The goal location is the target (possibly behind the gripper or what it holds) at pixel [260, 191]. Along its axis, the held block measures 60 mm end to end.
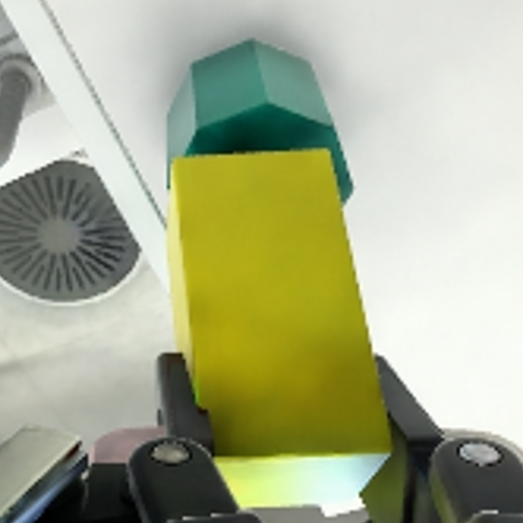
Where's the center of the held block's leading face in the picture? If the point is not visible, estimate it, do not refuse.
[241, 196]

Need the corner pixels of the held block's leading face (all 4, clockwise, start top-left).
[171, 155], [330, 146], [301, 232], [164, 240]

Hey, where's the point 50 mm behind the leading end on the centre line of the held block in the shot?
[276, 429]

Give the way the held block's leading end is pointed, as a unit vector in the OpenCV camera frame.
[-0.03, -0.88, 0.48]

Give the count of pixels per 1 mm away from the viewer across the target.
4.0

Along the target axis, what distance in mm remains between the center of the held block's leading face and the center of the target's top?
11 mm

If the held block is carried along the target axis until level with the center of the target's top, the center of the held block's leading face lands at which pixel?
[237, 171]

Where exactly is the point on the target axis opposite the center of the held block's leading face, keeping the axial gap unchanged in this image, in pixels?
[265, 217]

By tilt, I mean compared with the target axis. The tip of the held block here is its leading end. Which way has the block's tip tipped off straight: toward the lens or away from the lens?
Toward the lens, by 26°.

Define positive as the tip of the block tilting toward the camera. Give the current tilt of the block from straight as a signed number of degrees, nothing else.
26

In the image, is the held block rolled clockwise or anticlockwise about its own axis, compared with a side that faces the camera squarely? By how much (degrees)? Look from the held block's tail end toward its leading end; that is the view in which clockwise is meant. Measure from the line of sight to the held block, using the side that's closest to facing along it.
clockwise, 12°

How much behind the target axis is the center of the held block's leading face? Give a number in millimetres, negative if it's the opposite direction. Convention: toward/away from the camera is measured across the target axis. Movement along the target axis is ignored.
-6

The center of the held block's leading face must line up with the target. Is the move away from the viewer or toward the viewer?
away

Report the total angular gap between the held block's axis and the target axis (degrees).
26°
